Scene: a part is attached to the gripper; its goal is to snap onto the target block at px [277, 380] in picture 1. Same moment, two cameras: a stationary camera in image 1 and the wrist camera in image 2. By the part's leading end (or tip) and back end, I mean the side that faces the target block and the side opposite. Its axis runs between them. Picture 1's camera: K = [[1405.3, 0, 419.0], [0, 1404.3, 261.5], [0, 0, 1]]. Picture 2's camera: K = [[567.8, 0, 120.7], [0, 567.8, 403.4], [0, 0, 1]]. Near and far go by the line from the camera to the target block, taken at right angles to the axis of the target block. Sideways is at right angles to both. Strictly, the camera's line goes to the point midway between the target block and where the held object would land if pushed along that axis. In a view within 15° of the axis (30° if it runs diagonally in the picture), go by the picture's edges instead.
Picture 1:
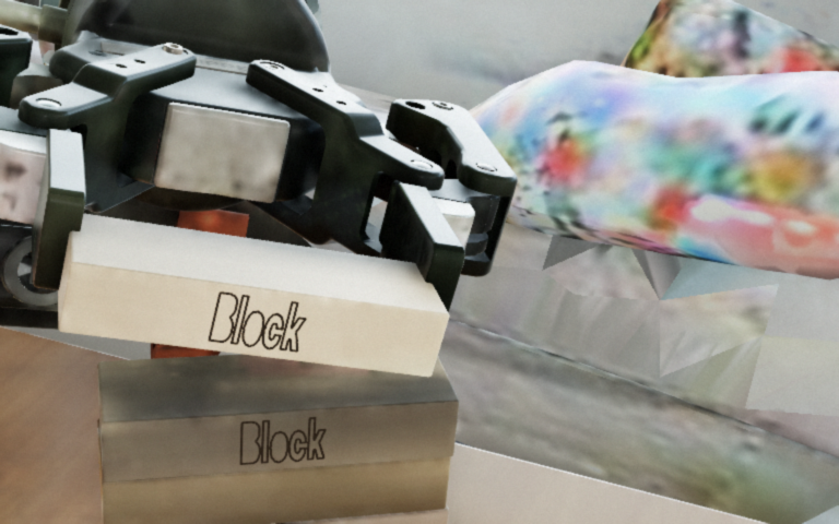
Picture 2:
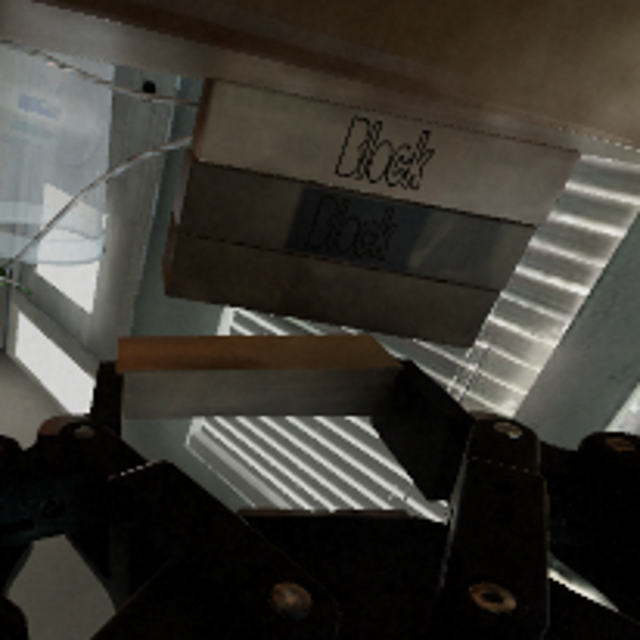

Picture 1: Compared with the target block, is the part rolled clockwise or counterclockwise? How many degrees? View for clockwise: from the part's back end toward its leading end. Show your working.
Across its leading end, its midline runs from [57, 303] to [417, 349]
Matched to the target block, that would run from [57, 303] to [417, 349]
So it's rolled about 0°
So: 0°

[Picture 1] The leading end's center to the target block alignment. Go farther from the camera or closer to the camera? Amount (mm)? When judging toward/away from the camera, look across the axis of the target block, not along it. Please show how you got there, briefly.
Picture 1: leading end at [245, 327], target block at [277, 380]
Picture 2: leading end at [250, 350], target block at [307, 305]
Let g be the gap along the axis, d the offset away from picture 1's camera, and s the offset to the right in picture 1
s ≈ -7.1 mm
In picture 1 it looks 10.5 mm out along the axis: 0.85 g + 0.53 d + 0.01 s = 10.5
In picture 2 it looks -10.2 mm across the axis (right is positive): 0.48 d + 0.88 s = -10.2
Solving: g = 17.6 mm, d = -8.2 mm
So: farther, 8.2 mm

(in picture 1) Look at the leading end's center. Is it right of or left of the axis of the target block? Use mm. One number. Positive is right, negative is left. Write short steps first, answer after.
Leading end at [245, 327], target block at [277, 380]
Gap along the axis ≈ 17.6 mm
Pushed straight on, it lands at [243, 400]
Its miss has a component of 33.9 px left
Scale that way ≈ 4.75 px/mm
Offset = 33.9 / 4.75 = 7.1 mm
So: -7.1

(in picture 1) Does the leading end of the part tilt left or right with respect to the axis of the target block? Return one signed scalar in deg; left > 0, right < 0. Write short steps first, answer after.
Leading end at [245, 327]
10 mm back along its center line: [255, 283]
If it were straight, that would be at [246, 284]
The difference has a component of 9.4 px right
At about 5.03 px/mm, that's 9.4 / 5.03 = 1.9 mm
Its back end leans asin(1.9 / 10) = 11° that way, so its leading end points left
So: +11

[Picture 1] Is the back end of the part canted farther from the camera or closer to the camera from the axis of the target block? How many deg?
farther, 4°

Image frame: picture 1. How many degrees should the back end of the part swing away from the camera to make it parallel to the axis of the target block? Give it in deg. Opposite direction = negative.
-4
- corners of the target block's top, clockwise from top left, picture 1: [96, 359], [433, 342], [461, 401], [100, 424]
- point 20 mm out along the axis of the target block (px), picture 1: [281, 298]
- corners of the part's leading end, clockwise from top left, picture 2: [118, 336], [370, 332], [405, 367], [115, 370]
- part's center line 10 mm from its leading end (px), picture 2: [248, 382]
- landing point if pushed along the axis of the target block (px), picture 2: [269, 290]

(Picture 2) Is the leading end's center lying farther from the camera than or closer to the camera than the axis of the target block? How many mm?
farther, 4.1 mm

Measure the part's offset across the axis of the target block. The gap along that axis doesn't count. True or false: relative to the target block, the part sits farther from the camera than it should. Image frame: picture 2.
True
